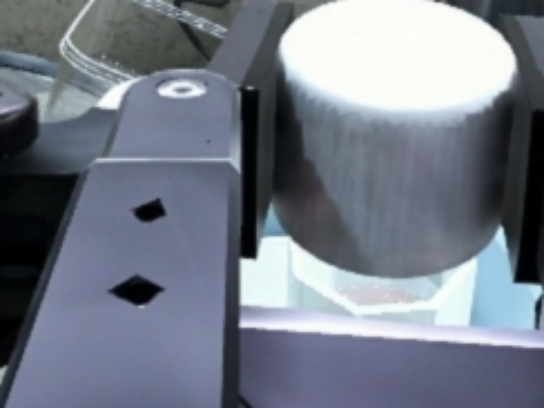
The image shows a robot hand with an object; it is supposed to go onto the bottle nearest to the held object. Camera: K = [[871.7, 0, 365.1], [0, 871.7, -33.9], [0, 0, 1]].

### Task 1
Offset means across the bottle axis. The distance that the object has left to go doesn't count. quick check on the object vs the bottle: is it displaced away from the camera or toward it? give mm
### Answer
away from the camera, 2.6 mm

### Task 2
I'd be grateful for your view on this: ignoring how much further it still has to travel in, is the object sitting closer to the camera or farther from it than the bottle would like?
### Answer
farther

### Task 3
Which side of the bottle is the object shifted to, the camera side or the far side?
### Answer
The far side, 2.6 mm.
